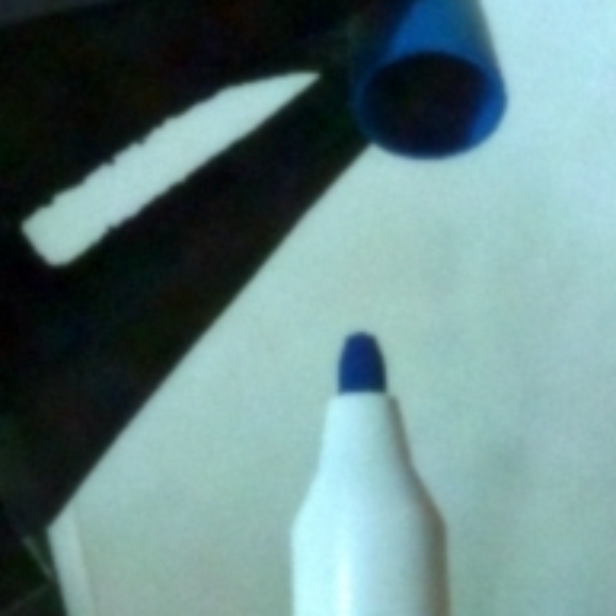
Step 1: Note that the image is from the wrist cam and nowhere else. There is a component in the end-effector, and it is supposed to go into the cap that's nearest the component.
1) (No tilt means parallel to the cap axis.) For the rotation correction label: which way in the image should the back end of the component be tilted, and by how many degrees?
Right, 2°

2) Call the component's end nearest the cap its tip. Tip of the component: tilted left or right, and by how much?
Right by 2°

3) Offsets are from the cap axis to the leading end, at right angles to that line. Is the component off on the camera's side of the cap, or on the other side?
the other side

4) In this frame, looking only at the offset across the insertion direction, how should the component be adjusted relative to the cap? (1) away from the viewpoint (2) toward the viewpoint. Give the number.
2

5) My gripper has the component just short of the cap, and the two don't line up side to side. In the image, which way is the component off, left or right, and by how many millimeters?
Left, 8.1 mm

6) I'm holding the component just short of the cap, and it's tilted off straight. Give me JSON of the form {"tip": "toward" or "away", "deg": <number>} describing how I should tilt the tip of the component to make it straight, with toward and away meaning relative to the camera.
{"tip": "away", "deg": 22}

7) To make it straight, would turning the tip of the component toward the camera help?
No

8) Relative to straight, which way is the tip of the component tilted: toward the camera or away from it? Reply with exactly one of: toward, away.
toward
